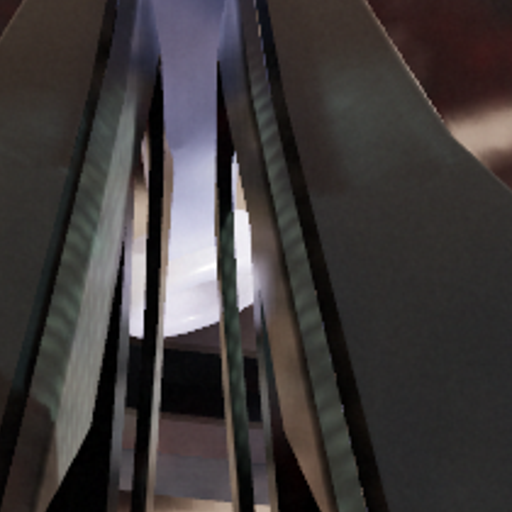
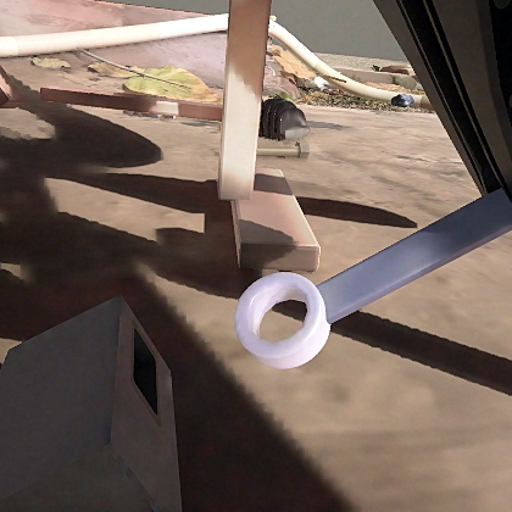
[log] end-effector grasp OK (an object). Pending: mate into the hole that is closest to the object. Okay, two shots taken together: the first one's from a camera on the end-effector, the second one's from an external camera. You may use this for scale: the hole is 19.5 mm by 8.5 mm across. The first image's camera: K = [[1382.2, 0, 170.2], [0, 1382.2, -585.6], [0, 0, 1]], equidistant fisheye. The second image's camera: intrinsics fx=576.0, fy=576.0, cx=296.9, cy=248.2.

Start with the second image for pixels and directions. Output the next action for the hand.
Roll the object 29.4 deg clockwise, as seen from its tail end. Shift the object 0.36 cm up in the image and 0.27 cm closer to the camera. Then push it straight in.
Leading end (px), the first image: (194, 302)
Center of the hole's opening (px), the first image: (194, 383)
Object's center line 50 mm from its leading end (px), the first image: (184, 99)
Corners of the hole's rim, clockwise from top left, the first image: (119, 342), (279, 359), (272, 423), (107, 405)
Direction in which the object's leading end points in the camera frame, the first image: [0.03, 0.83, 0.55]
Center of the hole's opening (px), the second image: (145, 368)
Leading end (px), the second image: (240, 342)
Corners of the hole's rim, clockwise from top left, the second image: (134, 326), (155, 359), (157, 417), (133, 381)
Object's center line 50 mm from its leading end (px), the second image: (467, 222)
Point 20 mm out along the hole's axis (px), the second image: (243, 319)
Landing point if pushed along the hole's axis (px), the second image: (157, 385)
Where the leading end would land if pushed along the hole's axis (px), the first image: (194, 350)
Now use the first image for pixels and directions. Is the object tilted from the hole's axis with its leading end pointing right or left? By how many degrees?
Right, 0.6 deg
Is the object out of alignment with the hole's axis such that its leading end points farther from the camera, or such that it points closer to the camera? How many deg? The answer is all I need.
Farther, 0.7 deg
